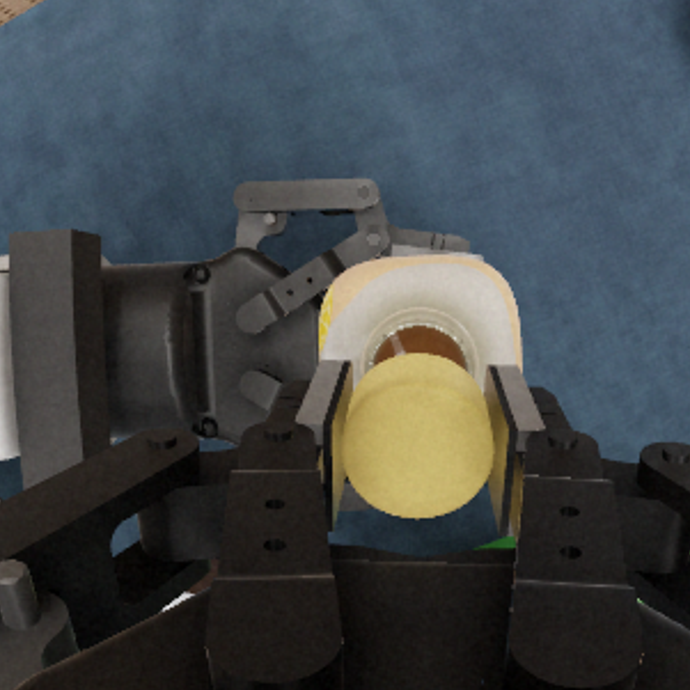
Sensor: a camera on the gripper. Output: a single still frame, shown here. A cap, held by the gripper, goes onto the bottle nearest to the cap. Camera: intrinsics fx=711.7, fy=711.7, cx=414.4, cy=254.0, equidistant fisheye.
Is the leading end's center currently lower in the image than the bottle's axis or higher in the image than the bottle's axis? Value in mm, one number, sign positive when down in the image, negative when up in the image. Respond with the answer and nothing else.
9
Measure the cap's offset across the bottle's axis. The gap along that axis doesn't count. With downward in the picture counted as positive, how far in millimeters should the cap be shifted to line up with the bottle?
-9 mm
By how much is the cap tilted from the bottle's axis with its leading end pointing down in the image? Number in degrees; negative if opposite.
-13
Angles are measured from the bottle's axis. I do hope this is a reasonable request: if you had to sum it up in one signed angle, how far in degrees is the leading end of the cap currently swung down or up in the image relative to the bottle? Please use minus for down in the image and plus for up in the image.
+13°
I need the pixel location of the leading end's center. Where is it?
(417,418)
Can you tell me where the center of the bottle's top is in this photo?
(419,375)
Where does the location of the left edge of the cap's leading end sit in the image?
(347,418)
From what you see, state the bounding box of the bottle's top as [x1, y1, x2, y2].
[363, 318, 475, 430]
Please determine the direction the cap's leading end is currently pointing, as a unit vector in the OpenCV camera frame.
[0.00, -0.18, 0.98]
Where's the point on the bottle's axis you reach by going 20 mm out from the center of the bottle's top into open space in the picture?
(418,386)
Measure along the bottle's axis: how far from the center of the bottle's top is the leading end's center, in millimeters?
Unclear from nearly end-on: roughly 0 to 14 mm. A look from the side would help.
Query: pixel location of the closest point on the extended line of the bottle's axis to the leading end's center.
(419,379)
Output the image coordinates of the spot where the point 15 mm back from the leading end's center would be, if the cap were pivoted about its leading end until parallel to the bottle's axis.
(417,431)
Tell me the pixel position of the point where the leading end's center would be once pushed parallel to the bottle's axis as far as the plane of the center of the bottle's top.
(417,413)
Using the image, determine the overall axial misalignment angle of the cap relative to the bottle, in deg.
13°
